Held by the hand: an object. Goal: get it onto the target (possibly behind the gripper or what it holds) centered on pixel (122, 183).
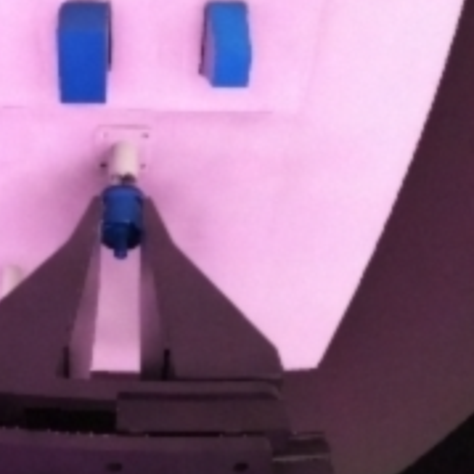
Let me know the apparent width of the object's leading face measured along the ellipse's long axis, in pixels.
48 px
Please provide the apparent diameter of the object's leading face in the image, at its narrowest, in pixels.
34 px
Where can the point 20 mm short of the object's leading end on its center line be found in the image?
(120, 251)
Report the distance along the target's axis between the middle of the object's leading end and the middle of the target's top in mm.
3.1 mm
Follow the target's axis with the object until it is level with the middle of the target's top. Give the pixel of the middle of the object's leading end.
(122, 192)
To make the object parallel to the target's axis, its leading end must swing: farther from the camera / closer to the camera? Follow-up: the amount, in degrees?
Farther, 1°
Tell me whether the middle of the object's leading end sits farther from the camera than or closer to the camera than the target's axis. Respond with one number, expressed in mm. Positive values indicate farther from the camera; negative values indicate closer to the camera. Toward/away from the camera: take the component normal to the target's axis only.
4.0
